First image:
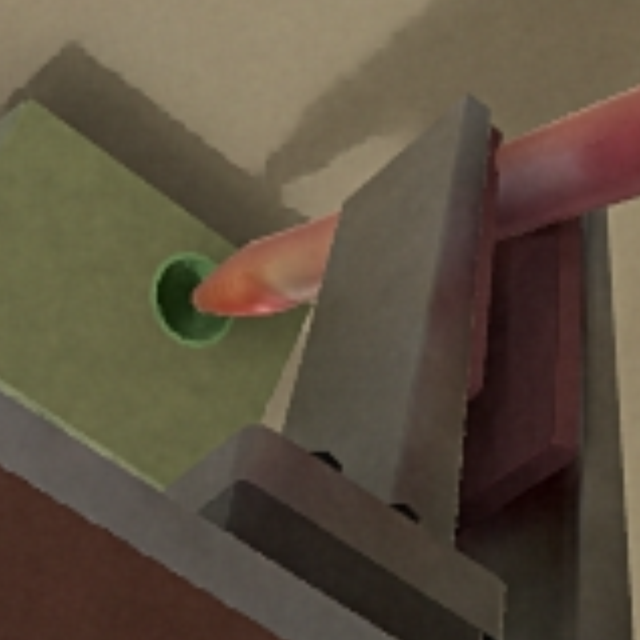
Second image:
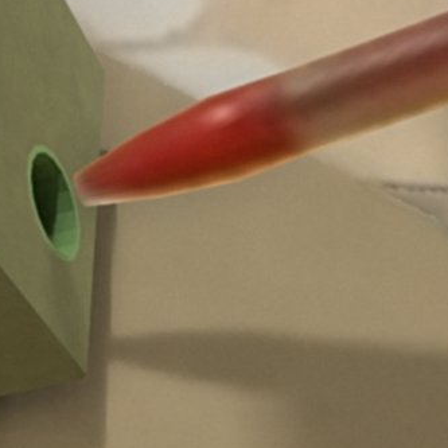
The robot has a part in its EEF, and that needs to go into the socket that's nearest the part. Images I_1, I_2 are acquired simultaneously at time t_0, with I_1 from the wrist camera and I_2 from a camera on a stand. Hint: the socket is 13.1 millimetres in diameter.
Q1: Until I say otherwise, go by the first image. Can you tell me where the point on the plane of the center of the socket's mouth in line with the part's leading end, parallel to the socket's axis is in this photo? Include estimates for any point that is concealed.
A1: (190, 304)

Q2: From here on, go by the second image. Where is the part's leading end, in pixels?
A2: (81, 189)

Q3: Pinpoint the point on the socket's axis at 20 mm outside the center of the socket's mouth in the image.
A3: (201, 166)

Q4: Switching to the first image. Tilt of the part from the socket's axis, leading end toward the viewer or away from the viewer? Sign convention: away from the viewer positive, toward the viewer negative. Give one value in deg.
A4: 5

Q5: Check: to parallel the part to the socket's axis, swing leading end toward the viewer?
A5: yes

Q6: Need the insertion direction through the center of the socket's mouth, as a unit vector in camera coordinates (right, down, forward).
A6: [-0.50, 0.20, 0.84]

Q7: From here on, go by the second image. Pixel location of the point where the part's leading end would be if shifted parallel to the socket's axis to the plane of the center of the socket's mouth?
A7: (51, 197)

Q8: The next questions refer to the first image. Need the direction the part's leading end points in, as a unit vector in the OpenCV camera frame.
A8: [-0.44, 0.15, 0.89]

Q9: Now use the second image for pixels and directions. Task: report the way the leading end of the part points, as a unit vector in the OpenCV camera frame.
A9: [-0.92, 0.25, 0.31]

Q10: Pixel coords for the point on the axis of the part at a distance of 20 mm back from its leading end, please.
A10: (226, 138)

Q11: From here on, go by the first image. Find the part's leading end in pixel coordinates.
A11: (204, 298)

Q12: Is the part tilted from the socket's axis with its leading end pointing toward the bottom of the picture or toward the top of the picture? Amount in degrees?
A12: 1° up

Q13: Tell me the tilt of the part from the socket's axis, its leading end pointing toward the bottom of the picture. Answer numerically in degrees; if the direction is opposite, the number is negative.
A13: -1

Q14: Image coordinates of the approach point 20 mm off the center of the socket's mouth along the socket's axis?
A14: (263, 270)

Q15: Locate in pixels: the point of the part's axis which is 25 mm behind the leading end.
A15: (284, 270)

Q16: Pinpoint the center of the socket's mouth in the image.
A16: (193, 299)

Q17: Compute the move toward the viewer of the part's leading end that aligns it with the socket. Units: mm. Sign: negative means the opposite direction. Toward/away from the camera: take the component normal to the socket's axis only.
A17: -1

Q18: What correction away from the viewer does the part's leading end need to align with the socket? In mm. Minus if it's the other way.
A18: 1

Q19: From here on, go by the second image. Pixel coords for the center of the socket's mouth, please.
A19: (54, 203)

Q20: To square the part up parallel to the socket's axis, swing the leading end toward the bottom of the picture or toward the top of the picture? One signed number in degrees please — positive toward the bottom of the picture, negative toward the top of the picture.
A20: -5

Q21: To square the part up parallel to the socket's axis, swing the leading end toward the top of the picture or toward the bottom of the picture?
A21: up
